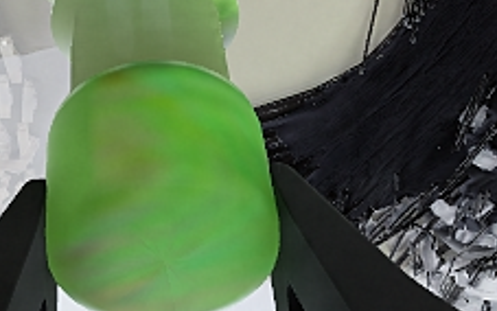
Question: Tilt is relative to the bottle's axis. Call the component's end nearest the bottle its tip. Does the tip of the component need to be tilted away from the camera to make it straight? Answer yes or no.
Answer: no
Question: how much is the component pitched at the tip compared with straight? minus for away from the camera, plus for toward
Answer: -6°
